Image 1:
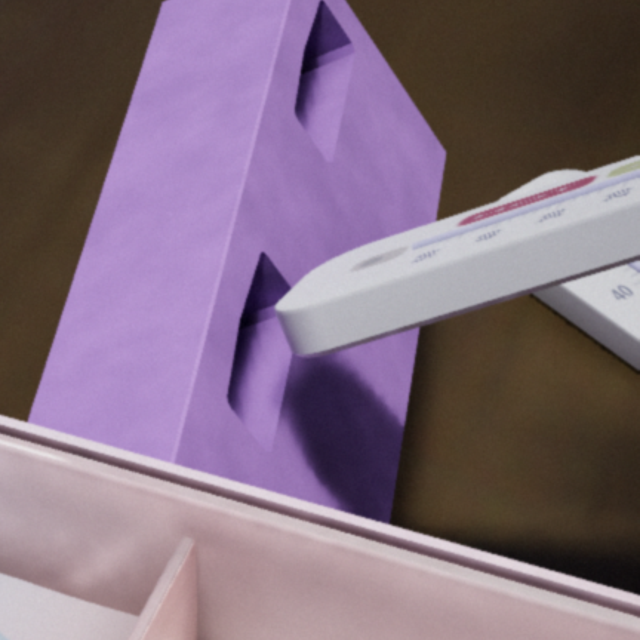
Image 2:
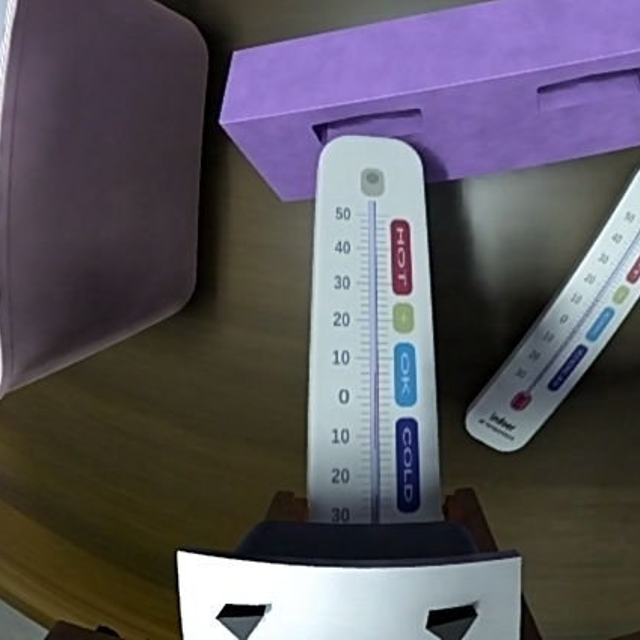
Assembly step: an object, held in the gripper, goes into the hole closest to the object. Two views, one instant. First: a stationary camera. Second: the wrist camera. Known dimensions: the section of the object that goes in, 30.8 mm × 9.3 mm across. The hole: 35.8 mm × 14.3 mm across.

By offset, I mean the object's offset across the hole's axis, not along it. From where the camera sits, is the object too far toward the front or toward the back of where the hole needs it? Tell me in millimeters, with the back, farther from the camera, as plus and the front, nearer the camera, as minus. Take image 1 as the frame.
-1.2 mm
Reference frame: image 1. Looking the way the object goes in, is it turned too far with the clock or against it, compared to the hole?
With it
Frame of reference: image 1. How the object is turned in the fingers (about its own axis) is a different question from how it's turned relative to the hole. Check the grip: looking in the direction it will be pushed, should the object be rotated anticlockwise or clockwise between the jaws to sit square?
It should be rotated anticlockwise between the jaws.
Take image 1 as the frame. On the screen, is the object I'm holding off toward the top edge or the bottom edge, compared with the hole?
top
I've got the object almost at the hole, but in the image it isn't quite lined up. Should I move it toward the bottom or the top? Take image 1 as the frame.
bottom
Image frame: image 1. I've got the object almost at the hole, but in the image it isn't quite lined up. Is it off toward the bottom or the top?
top
